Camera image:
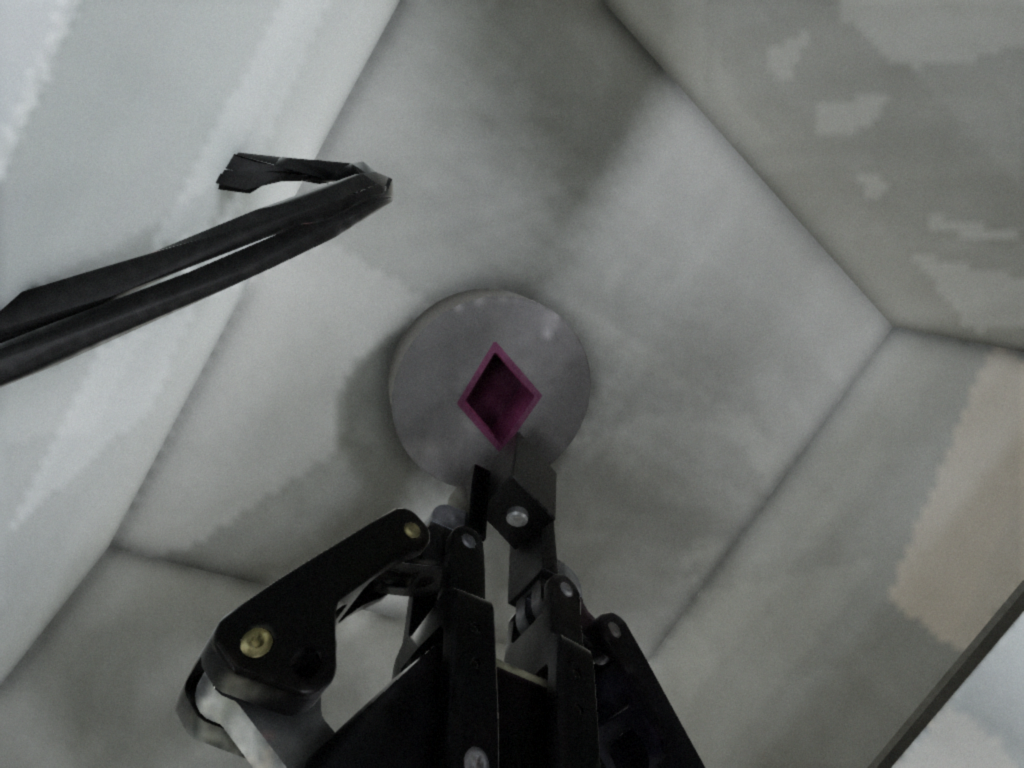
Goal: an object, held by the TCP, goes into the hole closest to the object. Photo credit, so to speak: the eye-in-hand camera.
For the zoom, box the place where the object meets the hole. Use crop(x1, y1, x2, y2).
crop(370, 310, 690, 630)
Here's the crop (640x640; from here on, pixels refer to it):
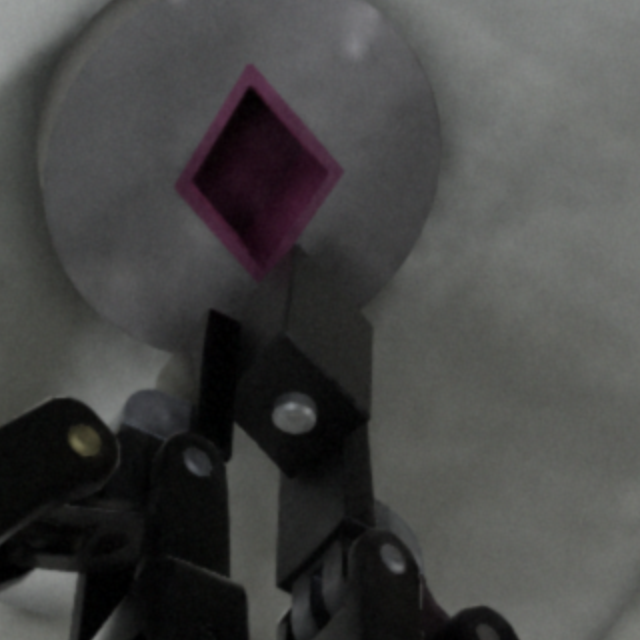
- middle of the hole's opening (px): (256, 179)
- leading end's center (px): (299, 317)
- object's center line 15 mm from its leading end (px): (292, 371)
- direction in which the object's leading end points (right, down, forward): [0.10, -0.53, 0.84]
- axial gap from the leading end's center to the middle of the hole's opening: 15 mm
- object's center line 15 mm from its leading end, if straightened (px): (324, 355)
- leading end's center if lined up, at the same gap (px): (278, 207)
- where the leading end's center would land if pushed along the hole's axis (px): (277, 284)

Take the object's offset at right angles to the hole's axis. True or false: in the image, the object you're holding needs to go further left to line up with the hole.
True

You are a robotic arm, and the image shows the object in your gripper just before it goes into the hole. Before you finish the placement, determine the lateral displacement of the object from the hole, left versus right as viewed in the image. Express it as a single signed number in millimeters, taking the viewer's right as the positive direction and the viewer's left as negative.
+4 mm

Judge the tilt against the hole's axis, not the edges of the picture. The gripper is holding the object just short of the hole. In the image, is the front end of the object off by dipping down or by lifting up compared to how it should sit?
up

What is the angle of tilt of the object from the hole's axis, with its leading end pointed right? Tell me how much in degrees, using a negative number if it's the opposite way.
23.0

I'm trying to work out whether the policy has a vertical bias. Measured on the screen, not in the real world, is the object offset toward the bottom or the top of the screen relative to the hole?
Bottom

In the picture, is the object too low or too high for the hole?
It's too low in the picture.
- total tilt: 26.7°
